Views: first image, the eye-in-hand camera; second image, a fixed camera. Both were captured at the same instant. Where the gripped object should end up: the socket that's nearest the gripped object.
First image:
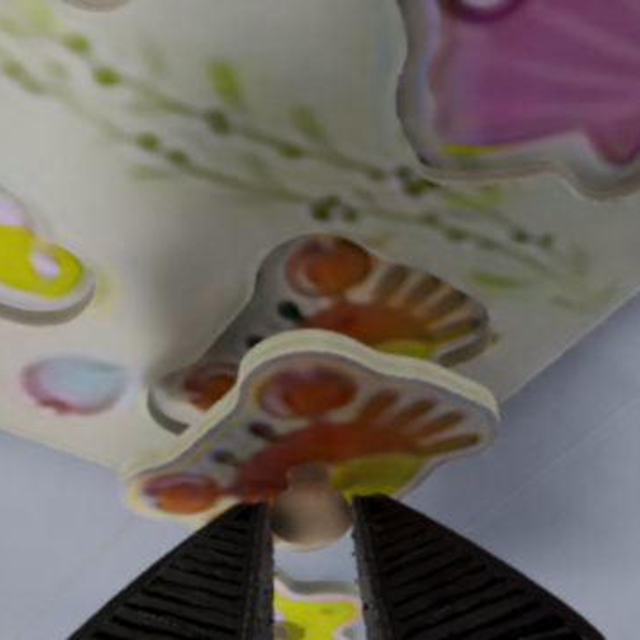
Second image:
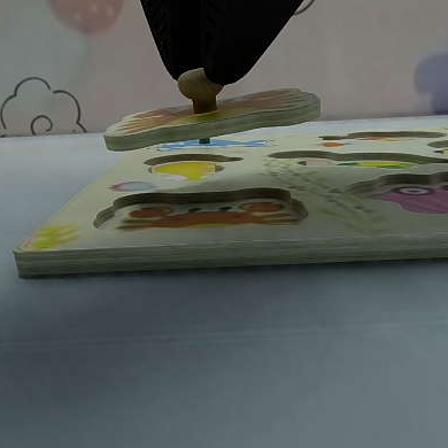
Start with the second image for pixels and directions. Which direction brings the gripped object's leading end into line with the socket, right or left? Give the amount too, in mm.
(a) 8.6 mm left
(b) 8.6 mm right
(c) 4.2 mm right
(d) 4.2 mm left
d

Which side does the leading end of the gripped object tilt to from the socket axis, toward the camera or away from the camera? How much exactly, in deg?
away, 5 deg

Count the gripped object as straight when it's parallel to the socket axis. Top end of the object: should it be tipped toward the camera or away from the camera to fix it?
away

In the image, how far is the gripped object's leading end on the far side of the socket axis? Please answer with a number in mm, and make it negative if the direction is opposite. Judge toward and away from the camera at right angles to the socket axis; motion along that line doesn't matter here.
6.7

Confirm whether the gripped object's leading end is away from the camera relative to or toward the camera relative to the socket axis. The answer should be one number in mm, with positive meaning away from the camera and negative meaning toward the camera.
6.7

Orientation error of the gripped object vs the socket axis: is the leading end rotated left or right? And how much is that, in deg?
right, 6 deg

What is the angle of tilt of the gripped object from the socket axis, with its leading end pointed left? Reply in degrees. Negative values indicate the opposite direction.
-6

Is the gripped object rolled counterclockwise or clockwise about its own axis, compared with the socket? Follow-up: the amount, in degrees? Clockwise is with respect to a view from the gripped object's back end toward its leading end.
0 deg
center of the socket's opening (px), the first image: x=312, y=371
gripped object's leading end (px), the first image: x=299, y=447
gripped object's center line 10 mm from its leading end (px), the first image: x=302, y=501
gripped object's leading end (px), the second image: x=211, y=123
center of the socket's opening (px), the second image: x=201, y=206
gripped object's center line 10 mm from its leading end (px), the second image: x=205, y=86
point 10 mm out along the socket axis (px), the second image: x=199, y=172
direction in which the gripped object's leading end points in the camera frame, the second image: [0.16, 0.87, 0.46]
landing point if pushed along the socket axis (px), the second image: x=214, y=200
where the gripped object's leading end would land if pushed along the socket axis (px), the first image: x=294, y=344

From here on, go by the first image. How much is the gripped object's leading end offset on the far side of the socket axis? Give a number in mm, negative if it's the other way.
-7.3
